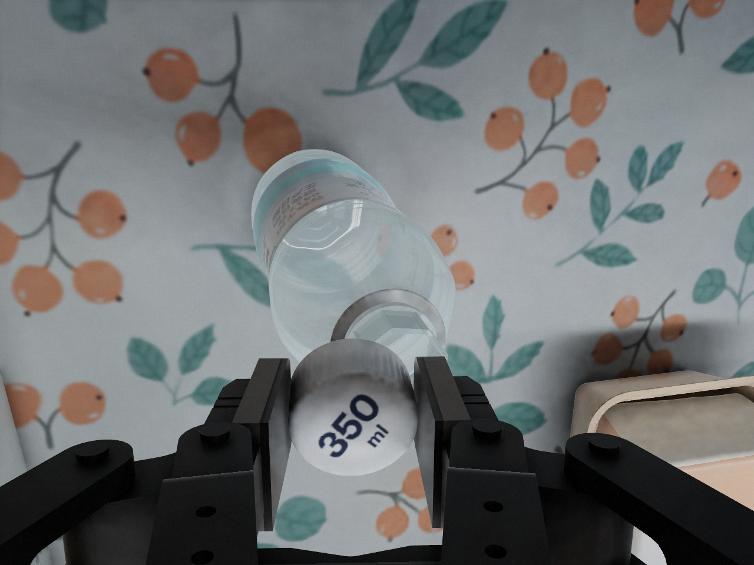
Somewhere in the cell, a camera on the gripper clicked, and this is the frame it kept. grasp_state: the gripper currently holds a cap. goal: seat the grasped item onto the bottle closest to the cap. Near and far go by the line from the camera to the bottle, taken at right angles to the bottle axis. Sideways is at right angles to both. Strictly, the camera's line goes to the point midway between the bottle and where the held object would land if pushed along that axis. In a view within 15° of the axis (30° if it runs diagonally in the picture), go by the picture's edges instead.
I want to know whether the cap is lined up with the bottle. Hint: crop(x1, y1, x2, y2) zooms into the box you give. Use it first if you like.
crop(200, 110, 580, 490)
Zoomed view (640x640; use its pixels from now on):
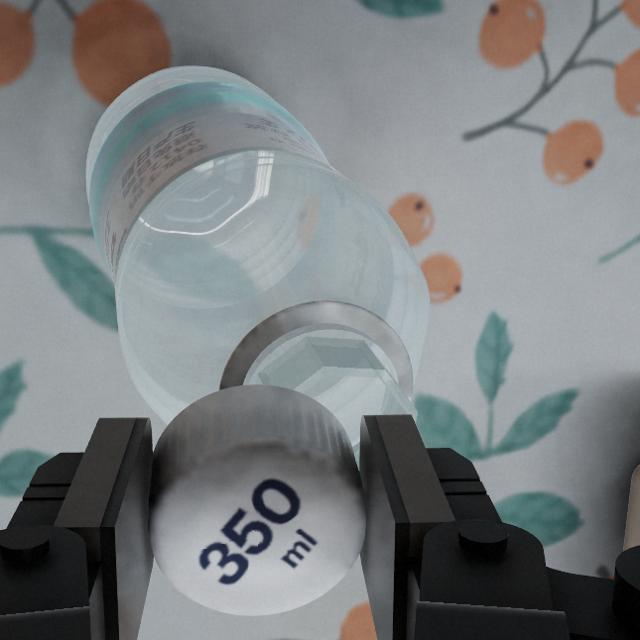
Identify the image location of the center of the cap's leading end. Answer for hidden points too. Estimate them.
[253, 472]
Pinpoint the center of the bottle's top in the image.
[340, 437]
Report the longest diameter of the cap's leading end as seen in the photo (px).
205 px
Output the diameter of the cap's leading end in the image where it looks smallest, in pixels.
169 px
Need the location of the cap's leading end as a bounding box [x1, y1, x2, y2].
[149, 383, 353, 554]
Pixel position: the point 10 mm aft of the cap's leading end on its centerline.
[257, 514]
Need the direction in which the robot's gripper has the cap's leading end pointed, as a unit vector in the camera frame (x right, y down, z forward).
[-0.10, -0.43, 0.90]
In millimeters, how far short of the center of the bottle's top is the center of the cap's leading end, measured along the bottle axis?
4 mm
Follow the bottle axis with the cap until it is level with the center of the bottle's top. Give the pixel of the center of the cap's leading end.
[247, 458]
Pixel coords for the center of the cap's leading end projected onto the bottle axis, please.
[348, 450]
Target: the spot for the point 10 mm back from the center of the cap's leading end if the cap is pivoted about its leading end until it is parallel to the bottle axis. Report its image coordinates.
[266, 508]
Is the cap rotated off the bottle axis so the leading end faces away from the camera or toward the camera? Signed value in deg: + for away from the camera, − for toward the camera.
-1
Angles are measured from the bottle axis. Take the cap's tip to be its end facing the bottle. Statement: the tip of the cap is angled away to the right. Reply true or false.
true
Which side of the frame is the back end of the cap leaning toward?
Left
